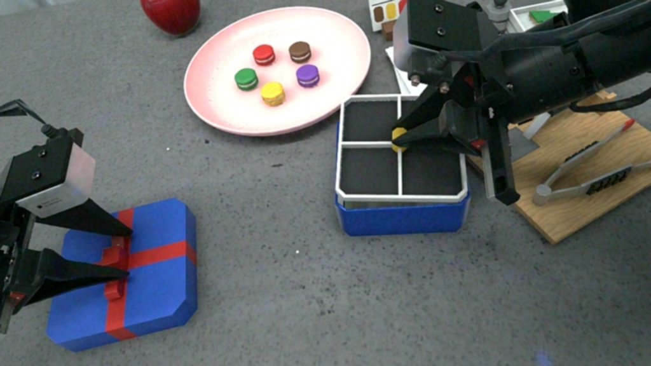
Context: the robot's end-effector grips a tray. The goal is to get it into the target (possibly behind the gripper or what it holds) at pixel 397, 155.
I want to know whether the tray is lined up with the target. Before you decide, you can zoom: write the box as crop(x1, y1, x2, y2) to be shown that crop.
crop(280, 70, 520, 310)
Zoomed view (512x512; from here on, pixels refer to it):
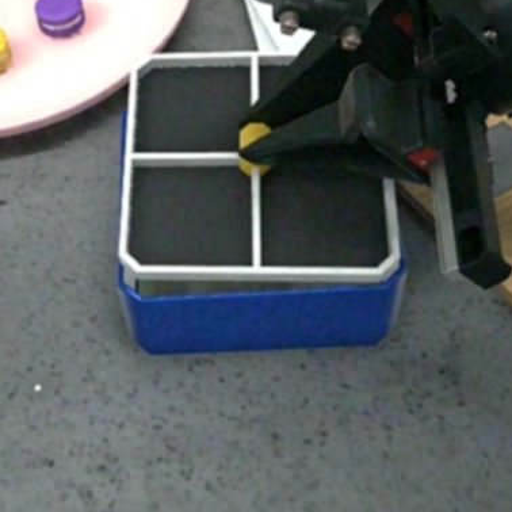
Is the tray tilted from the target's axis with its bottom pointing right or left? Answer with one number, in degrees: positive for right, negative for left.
-2
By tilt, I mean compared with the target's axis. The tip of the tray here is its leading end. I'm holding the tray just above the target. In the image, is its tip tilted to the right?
No
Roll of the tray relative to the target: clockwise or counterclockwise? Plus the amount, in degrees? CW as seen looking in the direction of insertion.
clockwise, 3°
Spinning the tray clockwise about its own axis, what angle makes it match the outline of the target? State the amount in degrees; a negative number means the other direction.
-3
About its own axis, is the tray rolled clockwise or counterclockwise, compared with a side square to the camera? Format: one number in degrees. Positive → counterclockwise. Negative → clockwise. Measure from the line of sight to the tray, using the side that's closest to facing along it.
3
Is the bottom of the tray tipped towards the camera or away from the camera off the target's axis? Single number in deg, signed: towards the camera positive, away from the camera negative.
-8
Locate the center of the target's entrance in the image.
x=251, y=182
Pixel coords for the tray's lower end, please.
x=255, y=166
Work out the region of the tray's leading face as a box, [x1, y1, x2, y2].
[120, 61, 397, 283]
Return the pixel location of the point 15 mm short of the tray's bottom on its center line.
x=256, y=147
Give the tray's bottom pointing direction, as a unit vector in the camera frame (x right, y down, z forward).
[0.12, 0.47, 0.88]
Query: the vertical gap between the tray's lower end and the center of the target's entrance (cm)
1.18 cm
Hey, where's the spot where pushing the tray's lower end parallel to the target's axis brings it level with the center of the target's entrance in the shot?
x=255, y=183
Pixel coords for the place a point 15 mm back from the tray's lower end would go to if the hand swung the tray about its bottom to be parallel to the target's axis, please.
x=254, y=143
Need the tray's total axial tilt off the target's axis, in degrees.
8°
